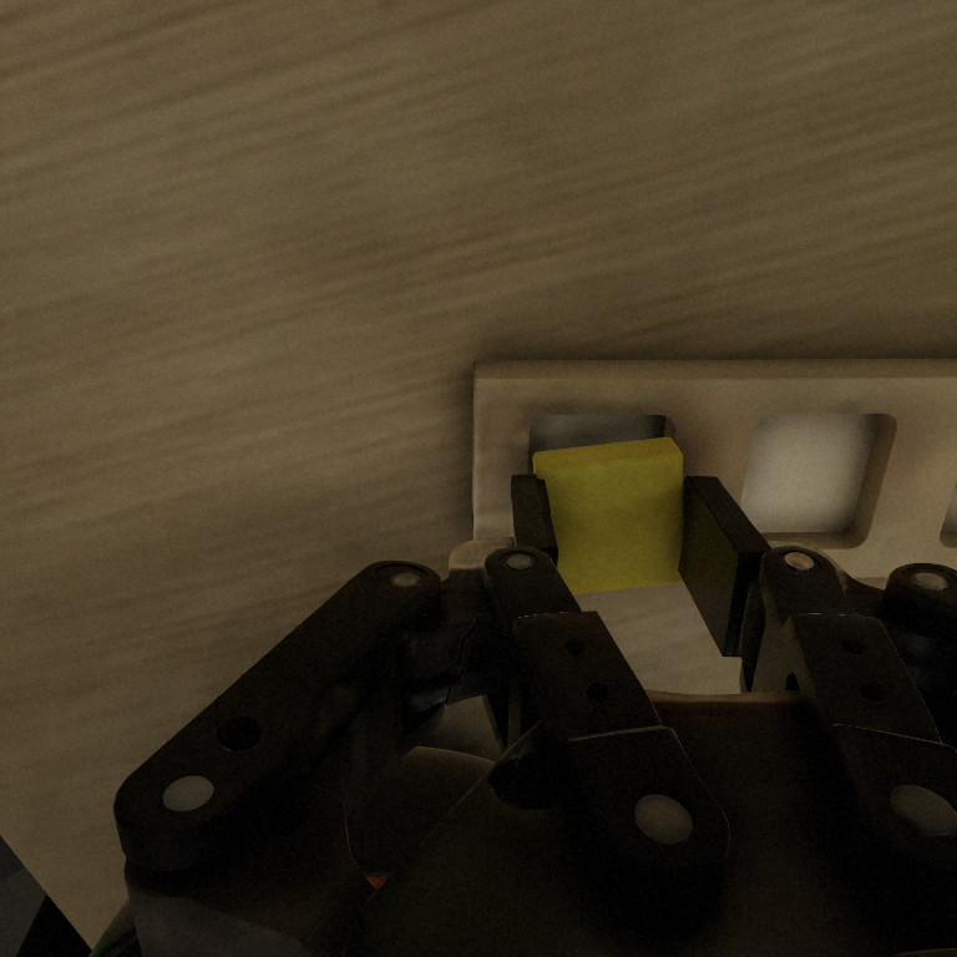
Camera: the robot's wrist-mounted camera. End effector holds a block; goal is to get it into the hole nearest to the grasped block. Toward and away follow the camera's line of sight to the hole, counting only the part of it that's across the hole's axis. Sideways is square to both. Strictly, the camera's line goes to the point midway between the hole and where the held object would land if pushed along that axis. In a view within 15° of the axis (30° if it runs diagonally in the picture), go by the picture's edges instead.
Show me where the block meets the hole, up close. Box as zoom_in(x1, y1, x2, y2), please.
zoom_in(470, 310, 780, 620)
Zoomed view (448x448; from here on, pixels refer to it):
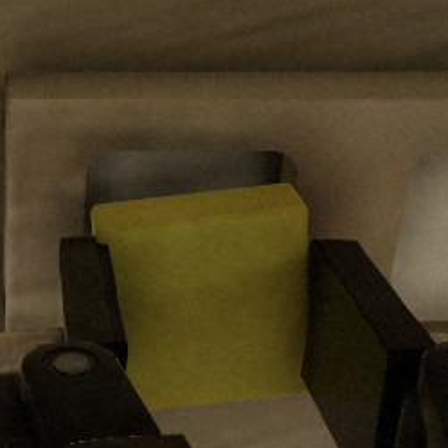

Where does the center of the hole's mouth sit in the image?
(184, 254)

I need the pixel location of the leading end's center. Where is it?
(195, 284)

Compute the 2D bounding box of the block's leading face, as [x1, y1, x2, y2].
[89, 179, 295, 381]

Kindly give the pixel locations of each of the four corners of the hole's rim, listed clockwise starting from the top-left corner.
(87, 151), (301, 151), (273, 348), (77, 349)

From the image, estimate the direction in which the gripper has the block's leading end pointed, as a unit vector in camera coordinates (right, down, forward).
[-0.02, -0.39, 0.92]

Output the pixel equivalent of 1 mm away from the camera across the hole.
5.4

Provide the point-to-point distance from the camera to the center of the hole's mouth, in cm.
18.8 cm

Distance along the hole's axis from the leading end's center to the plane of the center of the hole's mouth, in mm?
9.4 mm

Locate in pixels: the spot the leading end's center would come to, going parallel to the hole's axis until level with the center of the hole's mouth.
(185, 256)

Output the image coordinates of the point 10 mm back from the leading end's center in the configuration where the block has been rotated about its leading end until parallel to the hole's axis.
(207, 317)

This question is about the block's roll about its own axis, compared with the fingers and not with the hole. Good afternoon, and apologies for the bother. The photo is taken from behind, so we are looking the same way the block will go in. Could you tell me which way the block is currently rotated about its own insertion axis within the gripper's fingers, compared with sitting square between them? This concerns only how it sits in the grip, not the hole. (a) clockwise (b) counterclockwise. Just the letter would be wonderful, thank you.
b

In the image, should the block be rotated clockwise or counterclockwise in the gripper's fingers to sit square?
clockwise

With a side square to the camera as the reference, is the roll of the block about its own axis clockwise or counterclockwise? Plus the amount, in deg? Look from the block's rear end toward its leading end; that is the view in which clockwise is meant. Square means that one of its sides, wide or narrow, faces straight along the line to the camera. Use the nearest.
Clockwise, 16 deg

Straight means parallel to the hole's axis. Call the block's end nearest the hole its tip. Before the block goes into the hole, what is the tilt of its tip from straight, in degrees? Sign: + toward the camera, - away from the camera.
-4°

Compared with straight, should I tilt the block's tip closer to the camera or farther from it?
Closer to the camera.

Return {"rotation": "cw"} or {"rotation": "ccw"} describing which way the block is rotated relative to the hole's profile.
{"rotation": "ccw"}
